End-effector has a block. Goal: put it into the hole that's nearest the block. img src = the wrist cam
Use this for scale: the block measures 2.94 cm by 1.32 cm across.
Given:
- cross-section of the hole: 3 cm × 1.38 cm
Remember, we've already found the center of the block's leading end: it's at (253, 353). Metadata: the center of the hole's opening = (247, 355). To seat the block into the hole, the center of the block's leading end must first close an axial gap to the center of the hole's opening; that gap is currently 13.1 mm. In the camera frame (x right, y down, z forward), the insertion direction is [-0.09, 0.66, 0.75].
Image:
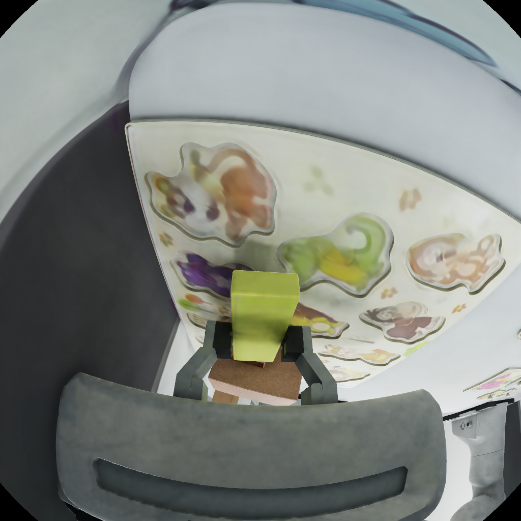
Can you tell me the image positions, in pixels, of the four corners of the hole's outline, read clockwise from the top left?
(232, 342), (267, 352), (263, 368), (226, 358)
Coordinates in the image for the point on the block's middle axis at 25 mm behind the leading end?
(256, 340)
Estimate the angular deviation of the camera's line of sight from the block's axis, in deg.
20
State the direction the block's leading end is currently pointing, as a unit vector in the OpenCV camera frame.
[-0.08, 0.67, 0.74]
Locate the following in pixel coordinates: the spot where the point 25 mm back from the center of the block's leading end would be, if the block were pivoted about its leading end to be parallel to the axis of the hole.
(256, 341)
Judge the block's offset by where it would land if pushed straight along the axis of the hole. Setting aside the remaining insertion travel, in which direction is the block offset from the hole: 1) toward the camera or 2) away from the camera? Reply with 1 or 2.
1
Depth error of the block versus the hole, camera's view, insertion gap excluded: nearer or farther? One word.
nearer
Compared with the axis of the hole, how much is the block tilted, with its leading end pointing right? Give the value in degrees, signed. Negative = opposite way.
0
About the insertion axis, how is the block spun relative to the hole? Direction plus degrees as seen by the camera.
CCW 13°
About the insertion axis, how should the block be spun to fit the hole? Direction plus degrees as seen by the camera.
CW 13°
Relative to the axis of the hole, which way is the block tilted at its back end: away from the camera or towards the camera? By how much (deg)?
1° away
